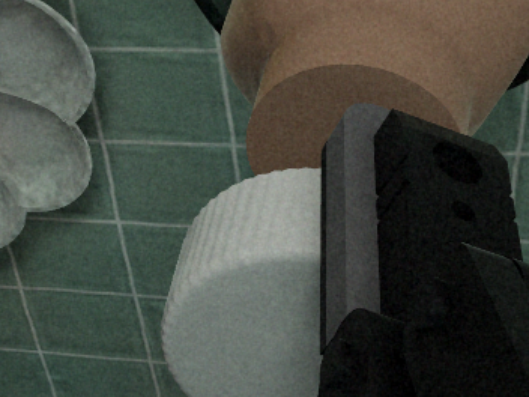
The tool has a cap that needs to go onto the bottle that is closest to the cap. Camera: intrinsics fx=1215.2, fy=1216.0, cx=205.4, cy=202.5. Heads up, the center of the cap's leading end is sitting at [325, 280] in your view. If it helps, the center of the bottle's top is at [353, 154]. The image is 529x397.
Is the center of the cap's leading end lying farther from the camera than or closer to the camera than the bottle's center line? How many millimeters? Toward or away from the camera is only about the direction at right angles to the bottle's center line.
2 mm closer

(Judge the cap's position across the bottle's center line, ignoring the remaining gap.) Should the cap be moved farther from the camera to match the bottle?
Yes

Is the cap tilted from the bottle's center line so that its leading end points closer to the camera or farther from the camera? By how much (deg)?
1.3° farther

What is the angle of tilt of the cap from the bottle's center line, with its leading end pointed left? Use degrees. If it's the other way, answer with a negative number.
0.6

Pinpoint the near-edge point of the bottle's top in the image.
[370, 66]

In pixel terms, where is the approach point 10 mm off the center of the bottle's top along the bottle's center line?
[345, 196]

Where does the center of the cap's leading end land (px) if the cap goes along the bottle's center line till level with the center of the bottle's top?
[352, 143]
